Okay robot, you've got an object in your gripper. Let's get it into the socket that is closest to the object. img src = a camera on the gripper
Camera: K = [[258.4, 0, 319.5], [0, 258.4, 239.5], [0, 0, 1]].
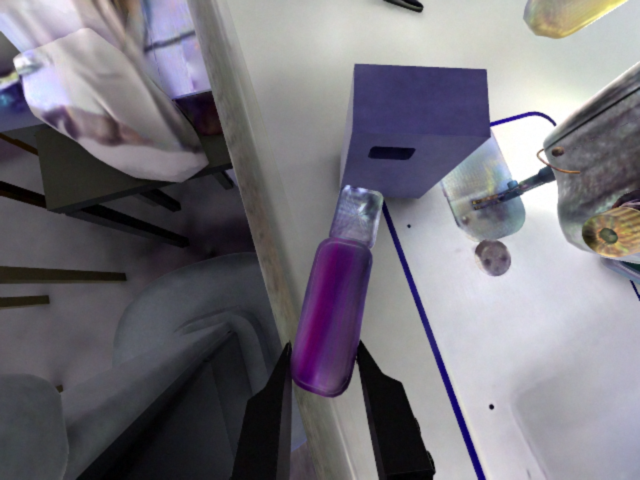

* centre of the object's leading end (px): (361, 191)
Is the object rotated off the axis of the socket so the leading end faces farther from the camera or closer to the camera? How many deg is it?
farther, 8°
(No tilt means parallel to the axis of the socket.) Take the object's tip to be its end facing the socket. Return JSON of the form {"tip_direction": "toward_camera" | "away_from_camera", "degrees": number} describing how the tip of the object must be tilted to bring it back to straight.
{"tip_direction": "toward_camera", "degrees": 8}
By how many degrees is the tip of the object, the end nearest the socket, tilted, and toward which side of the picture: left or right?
9° to the right
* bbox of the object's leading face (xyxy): [341, 182, 383, 200]
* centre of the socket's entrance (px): (390, 153)
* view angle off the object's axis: 62°
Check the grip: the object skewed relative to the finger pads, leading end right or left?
right
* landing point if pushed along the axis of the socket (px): (363, 147)
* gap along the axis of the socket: 26.0 mm
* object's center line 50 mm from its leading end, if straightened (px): (359, 284)
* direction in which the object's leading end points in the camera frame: [0.23, -0.94, 0.26]
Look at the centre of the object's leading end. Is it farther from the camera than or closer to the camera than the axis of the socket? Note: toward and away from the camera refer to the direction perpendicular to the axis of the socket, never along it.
closer
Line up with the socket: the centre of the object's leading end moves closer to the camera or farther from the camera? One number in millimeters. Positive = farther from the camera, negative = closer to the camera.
8.5
